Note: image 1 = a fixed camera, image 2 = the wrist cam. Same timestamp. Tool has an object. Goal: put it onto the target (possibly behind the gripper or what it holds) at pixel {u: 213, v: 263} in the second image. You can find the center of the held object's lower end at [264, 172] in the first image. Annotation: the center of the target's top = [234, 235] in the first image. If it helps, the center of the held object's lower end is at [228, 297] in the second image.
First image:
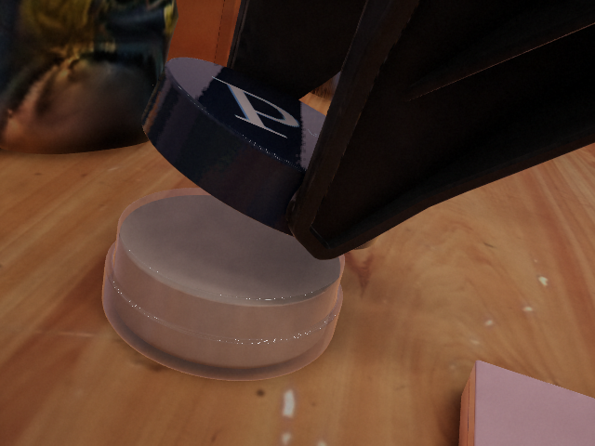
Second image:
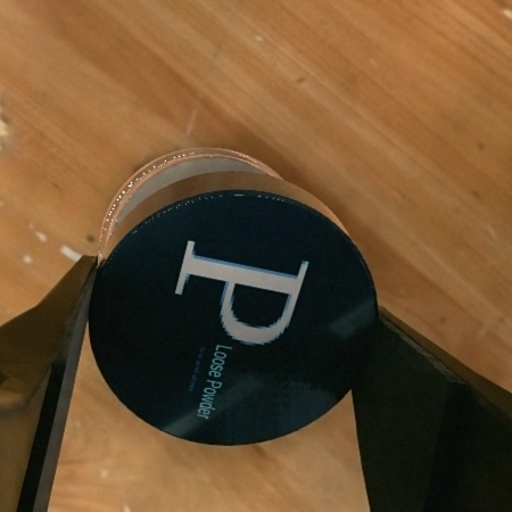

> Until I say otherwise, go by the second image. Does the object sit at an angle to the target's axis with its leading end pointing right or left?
Right

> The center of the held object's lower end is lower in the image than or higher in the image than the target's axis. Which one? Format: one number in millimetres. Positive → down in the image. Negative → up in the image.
5.2

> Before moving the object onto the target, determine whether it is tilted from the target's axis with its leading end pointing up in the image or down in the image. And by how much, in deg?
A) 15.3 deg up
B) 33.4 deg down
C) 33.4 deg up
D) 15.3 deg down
A

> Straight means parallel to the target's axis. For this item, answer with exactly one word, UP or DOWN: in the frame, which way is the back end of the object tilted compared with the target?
DOWN

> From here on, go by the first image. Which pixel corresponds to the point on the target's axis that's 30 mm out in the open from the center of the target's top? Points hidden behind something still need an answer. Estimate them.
[256, 122]

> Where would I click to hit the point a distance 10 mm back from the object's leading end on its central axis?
[283, 137]

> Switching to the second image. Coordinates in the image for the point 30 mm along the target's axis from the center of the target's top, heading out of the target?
[236, 287]

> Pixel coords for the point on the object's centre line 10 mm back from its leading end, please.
[232, 319]

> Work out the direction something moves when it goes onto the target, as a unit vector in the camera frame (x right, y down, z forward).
[-0.11, -0.06, 0.99]

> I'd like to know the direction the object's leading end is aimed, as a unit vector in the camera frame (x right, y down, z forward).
[-0.01, -0.32, 0.95]

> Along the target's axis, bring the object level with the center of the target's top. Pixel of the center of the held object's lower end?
[216, 283]

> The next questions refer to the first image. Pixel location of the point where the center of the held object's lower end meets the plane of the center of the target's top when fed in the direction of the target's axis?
[252, 233]
